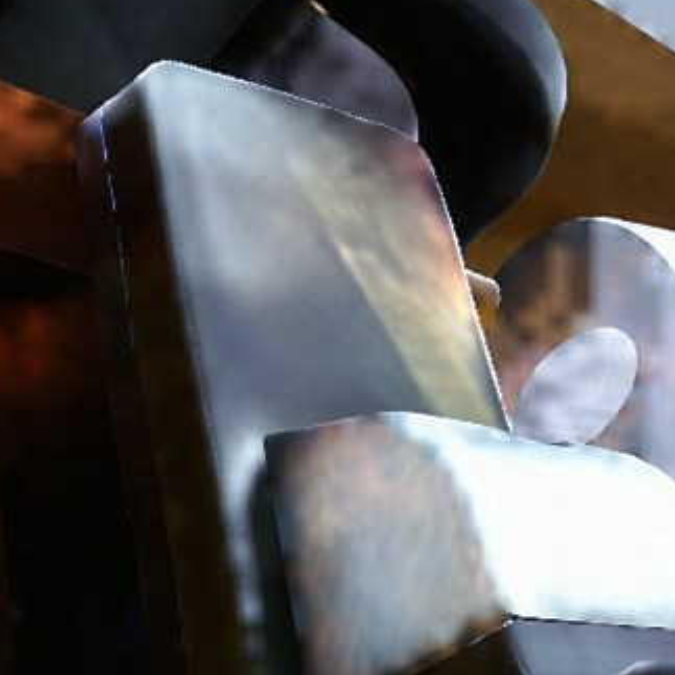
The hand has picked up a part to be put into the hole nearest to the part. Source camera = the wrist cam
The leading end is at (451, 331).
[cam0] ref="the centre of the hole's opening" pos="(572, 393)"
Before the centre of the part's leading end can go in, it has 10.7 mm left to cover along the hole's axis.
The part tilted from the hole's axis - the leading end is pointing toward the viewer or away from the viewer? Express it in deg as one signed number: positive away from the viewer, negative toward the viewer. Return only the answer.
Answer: -2
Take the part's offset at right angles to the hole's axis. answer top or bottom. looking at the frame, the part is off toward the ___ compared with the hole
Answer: top
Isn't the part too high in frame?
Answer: Yes
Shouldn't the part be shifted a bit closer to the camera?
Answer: Yes
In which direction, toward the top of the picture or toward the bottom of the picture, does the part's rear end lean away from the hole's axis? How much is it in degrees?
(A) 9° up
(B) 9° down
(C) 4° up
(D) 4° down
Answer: A
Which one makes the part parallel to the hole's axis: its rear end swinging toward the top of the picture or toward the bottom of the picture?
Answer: Down
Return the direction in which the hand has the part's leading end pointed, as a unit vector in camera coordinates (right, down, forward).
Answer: [0.75, 0.38, 0.54]
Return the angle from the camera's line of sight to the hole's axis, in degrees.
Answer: 44
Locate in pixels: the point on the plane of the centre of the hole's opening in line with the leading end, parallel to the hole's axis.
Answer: (557, 347)
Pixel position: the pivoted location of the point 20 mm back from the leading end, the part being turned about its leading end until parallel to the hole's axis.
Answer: (216, 298)
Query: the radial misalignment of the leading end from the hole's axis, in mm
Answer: 3.8
